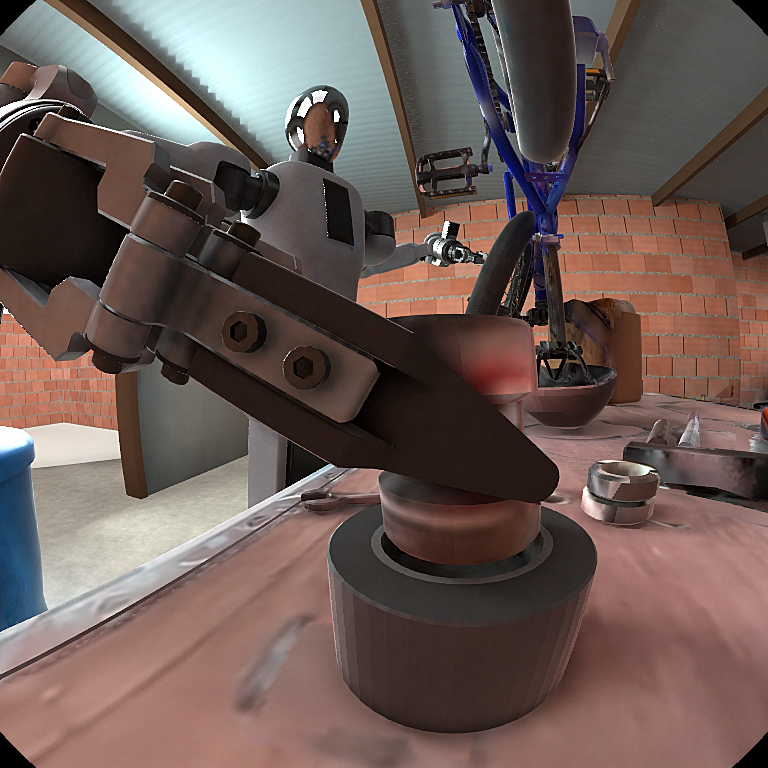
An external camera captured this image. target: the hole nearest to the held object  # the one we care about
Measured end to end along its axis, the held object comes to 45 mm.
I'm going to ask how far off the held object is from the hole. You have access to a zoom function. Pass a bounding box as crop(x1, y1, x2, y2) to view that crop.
crop(310, 250, 670, 610)
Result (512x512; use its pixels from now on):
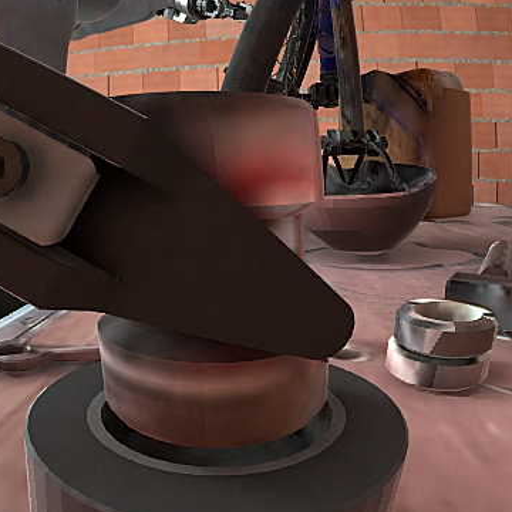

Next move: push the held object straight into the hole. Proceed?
Yes. It's lined up and straight, so guide it straight in.

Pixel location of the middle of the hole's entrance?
(218, 409)

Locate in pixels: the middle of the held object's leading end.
(217, 396)

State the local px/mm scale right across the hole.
6.3

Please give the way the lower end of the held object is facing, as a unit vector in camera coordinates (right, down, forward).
[0.02, 1.00, 0.06]

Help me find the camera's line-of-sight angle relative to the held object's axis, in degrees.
63

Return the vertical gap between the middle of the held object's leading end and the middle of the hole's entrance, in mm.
2

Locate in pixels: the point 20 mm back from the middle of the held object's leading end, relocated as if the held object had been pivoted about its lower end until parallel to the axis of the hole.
(222, 274)

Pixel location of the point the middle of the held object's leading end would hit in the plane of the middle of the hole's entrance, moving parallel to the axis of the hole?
(216, 408)
